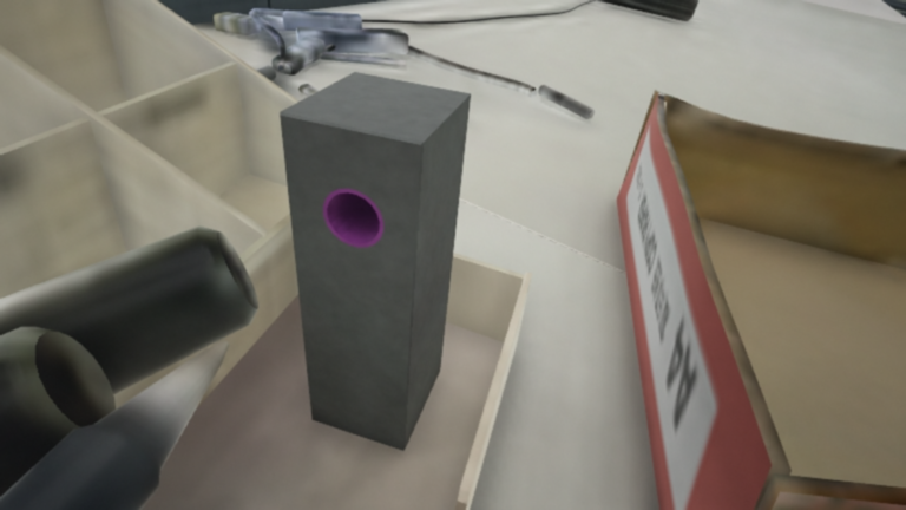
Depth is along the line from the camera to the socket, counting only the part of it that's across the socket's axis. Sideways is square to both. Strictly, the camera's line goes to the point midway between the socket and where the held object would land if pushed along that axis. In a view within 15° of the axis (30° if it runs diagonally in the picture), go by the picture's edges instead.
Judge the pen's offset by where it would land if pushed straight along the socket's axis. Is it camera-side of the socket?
Yes.
